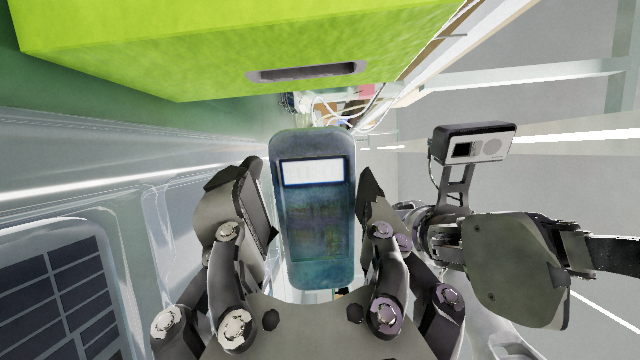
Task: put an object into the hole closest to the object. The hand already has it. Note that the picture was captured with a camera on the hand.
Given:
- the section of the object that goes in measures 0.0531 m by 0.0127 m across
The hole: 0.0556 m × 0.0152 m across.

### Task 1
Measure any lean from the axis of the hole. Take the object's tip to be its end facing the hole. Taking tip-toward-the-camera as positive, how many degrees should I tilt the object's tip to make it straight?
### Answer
-14 degrees

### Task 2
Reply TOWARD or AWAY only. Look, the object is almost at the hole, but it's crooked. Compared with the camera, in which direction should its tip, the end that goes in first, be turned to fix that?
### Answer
AWAY

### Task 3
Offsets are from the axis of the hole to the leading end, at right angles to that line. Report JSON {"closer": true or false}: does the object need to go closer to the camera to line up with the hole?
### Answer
{"closer": true}
